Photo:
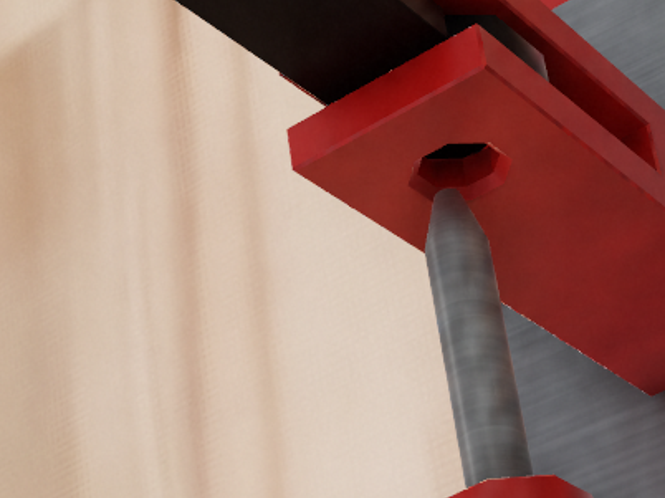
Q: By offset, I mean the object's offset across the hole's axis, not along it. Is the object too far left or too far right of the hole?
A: left
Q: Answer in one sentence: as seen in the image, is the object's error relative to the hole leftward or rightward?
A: Its error is leftward.
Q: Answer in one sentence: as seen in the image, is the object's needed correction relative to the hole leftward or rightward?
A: Its needed correction is rightward.
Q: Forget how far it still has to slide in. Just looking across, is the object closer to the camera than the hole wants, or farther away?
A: closer
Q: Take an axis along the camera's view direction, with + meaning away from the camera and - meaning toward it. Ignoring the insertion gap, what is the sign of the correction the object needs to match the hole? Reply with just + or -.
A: +
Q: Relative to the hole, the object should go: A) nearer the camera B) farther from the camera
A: B
